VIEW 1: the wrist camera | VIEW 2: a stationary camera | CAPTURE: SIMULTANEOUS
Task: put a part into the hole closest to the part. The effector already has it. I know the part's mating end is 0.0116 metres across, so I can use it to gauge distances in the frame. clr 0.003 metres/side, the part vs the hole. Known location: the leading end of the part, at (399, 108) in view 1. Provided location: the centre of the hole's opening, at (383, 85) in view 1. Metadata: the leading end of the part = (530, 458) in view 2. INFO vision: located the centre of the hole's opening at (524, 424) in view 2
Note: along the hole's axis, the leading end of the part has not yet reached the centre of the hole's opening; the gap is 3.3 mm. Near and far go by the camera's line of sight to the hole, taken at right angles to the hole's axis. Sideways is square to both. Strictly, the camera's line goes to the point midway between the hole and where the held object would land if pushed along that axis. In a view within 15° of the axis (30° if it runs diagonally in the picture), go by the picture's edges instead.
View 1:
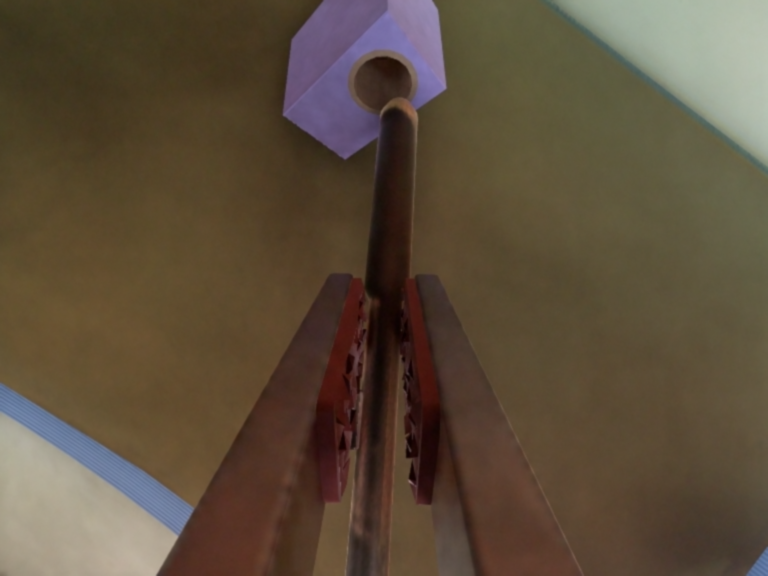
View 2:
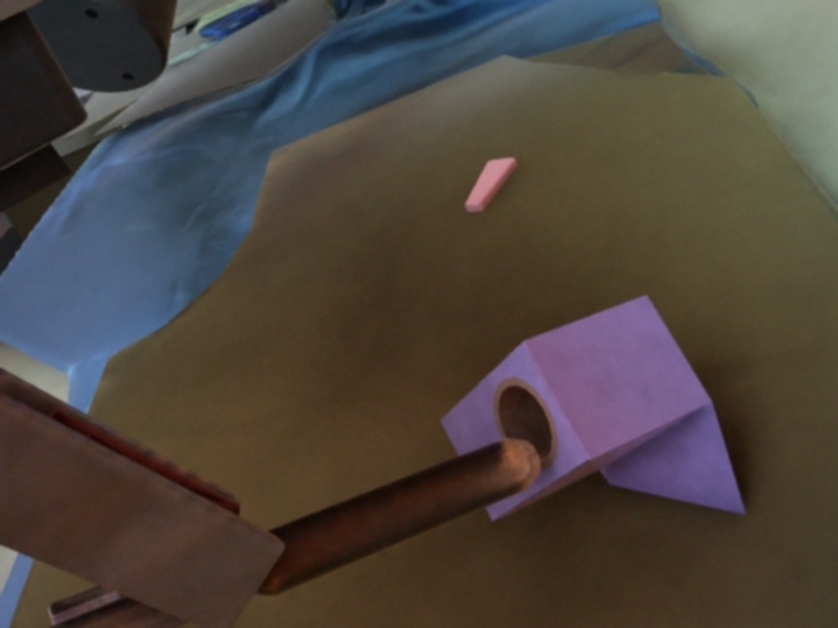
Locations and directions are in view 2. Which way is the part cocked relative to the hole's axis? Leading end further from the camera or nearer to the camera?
nearer
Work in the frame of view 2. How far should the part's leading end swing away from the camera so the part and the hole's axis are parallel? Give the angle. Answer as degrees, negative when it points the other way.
4
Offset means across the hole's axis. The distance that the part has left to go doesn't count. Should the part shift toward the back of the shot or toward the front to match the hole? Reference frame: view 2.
Toward the back
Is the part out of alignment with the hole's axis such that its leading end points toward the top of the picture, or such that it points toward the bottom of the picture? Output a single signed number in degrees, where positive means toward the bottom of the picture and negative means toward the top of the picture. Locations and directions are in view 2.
2
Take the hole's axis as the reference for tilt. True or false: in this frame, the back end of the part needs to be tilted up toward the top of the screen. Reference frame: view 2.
False
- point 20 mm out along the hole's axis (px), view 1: (384, 138)
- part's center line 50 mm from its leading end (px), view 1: (389, 254)
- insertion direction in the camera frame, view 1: [-0.01, -0.94, 0.33]
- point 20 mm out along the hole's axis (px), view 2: (449, 456)
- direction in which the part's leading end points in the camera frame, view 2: [0.86, -0.26, 0.44]
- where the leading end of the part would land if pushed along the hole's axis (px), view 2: (541, 452)
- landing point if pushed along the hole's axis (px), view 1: (399, 100)
